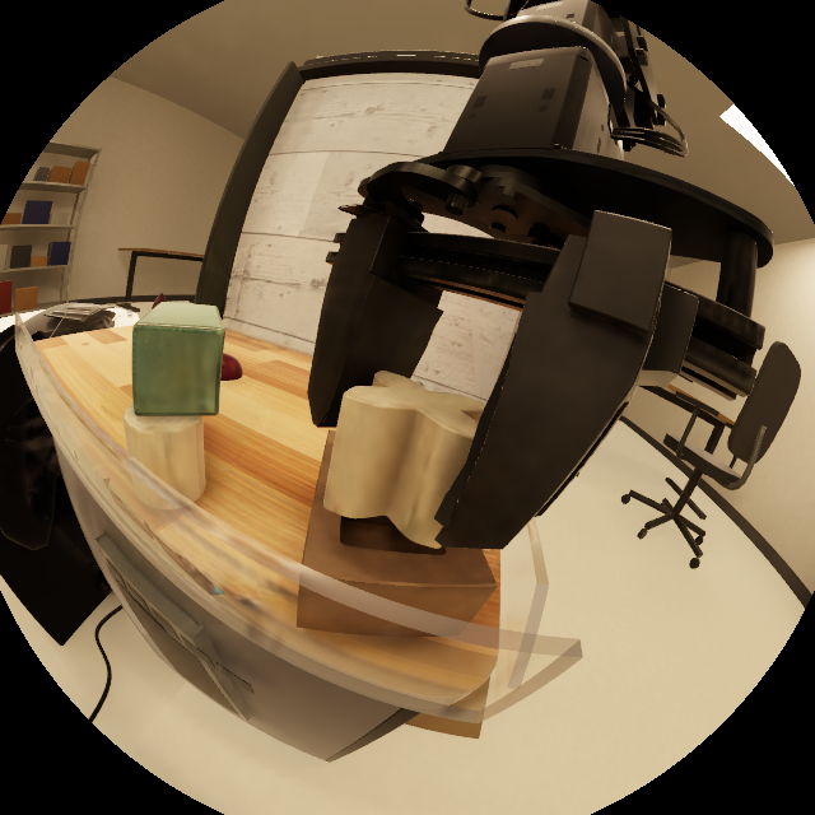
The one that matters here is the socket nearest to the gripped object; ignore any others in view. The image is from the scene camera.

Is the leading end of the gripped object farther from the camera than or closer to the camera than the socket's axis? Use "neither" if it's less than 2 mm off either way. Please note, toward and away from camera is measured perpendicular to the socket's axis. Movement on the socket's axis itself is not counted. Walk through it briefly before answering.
Bottom at [393, 498], socket at [390, 516]
Gap along the axis ≈ 10.6 mm
Pushed straight in, it lands at [383, 531]
Its miss has a component of 16.1 px closer to the camera
Scale that way ≈ 2.51 px/mm
Offset = 16.1 / 2.51 = 6.4 mm
Final answer: Closer

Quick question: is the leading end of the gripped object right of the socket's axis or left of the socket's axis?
Left

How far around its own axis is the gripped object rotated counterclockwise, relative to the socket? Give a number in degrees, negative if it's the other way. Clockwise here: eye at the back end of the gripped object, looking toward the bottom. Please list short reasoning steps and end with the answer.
Across its bottom, its midline runs from [342, 479] to [446, 516]
Matched to the socket, that would run from [338, 489] to [445, 504]
So it's rolled about 20° clockwise
Final answer: -20

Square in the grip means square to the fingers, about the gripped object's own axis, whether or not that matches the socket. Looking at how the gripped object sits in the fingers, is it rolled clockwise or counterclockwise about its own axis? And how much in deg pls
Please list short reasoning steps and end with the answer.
Across its bottom, its midline runs from [342, 479] to [446, 516]
Square in the fingers, that would run from [360, 468] to [434, 532]
So it's rolled about 33° counterclockwise
Final answer: Counterclockwise, 33 degrees
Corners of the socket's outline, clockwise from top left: [343, 481], [428, 495], [447, 555], [339, 544]
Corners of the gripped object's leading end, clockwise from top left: [360, 457], [450, 488], [440, 551], [320, 507]
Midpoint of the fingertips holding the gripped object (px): [400, 465]
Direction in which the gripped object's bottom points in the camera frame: [-0.26, 0.91, 0.33]
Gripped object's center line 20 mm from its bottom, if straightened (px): [419, 419]
